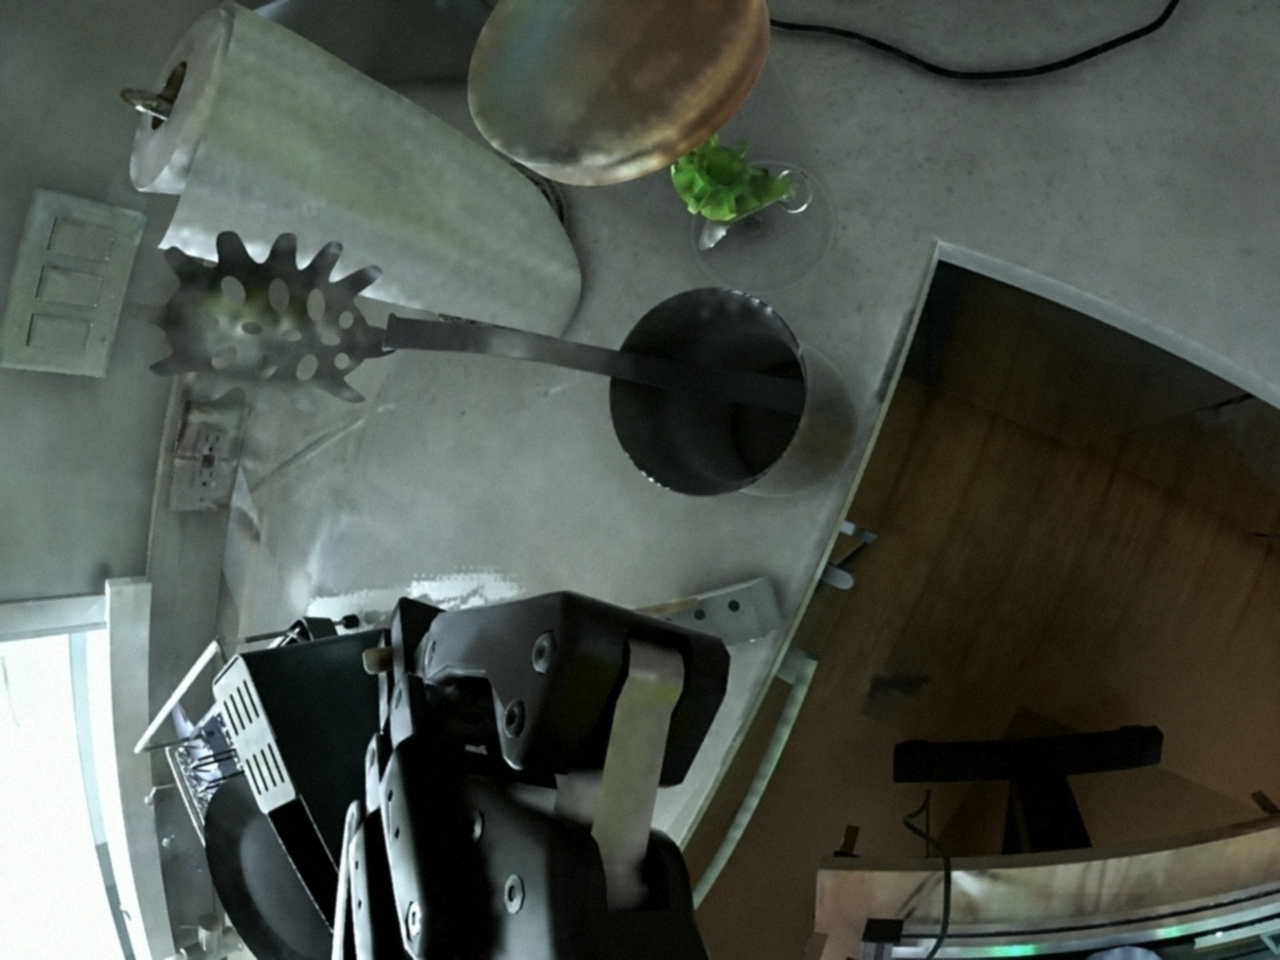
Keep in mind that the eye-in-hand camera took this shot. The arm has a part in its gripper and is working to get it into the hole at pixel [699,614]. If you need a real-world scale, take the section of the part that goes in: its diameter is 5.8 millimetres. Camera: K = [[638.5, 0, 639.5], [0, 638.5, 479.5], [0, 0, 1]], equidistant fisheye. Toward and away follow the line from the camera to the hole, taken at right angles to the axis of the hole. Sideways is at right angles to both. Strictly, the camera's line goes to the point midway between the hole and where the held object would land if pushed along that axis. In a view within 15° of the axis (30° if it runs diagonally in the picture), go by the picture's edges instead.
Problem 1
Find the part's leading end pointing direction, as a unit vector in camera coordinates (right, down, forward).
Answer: [0.41, 0.10, 0.91]
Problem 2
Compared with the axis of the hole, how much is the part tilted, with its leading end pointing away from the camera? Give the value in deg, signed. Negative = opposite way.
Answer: 5
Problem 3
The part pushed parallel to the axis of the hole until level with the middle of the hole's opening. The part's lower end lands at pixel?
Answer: (695, 600)
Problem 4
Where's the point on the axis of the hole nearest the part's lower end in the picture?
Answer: (699, 614)
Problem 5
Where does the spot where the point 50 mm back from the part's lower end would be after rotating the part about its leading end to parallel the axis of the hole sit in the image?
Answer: (658, 617)
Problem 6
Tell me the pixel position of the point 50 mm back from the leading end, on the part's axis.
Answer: (661, 608)
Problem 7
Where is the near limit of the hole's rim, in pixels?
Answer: (704, 612)
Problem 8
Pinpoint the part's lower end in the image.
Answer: (694, 601)
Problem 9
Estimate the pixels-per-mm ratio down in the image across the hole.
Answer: 1.7
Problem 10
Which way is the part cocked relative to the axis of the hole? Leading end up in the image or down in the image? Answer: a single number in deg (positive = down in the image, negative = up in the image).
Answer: 4
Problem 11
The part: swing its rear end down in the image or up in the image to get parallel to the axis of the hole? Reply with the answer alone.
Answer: Down
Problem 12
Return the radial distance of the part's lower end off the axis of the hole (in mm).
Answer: 8.3 mm
